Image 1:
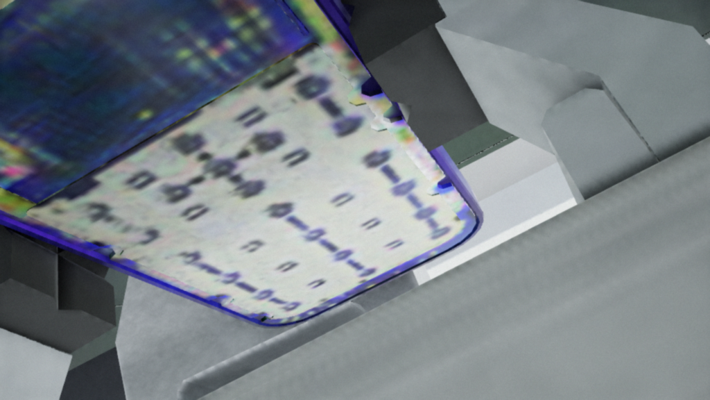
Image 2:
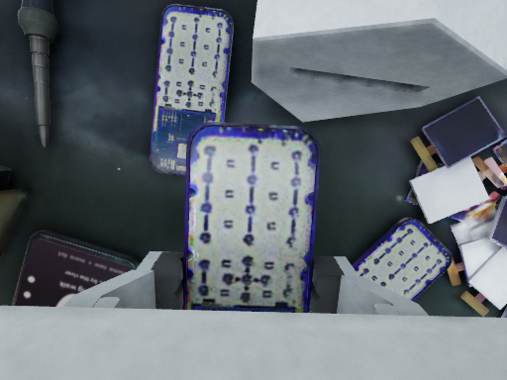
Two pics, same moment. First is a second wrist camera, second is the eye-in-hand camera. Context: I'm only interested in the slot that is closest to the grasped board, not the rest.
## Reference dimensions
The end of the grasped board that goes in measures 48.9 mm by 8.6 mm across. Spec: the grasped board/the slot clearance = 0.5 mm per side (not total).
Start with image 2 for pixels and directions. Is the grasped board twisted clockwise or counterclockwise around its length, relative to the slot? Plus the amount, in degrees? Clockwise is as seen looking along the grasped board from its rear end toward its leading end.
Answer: clockwise, 1°
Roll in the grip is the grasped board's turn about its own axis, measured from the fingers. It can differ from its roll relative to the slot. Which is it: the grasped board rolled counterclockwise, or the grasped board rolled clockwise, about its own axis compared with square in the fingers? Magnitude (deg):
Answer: clockwise, 1°
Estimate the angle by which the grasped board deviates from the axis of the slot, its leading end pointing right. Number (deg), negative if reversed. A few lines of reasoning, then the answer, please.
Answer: Leading end at (254, 124)
50 mm back along its center line: (248, 254)
If it were straight, that would be at (237, 255)
The difference has a component of 10.1 px right
At about 2.55 px/mm, that's 10.1 / 2.55 = 4.0 mm
Its rear end leans asin(4.0 / 50) = 5° that way, so its leading end points left
So: -5
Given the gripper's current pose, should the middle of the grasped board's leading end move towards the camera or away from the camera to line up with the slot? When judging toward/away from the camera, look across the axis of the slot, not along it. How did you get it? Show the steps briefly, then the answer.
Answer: Image 2: leading end at (254, 124), slot at (355, 81)
Image 1: leading end at (378, 268), slot at (270, 360)
Let g be the gap along the axis, d the offset away from image 2's camera, and s the offset to the right in image 2
s ≈ -34.3 mm
In image 2 it looks 16.4 mm out along the axis: 0.96 g + 0.29 d + 0.04 s = 16.4
In image 1 it looks -24.4 mm across the axis (down is positive): -0.6 d + 0.8 s = -24.4
Solving: g = 20.0 mm, d = -5.1 mm
So: away
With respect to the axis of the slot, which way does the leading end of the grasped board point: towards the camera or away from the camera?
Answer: towards
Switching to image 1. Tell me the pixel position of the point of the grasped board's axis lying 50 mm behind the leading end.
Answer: (244, 169)
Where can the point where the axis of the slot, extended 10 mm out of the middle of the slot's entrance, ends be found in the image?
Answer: (251, 352)
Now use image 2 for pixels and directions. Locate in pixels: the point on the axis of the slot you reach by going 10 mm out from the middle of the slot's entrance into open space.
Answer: (351, 108)
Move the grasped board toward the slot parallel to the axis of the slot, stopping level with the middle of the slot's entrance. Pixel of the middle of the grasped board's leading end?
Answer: (261, 68)
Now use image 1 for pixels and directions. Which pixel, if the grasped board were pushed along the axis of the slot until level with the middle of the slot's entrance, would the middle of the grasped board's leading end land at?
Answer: (404, 294)
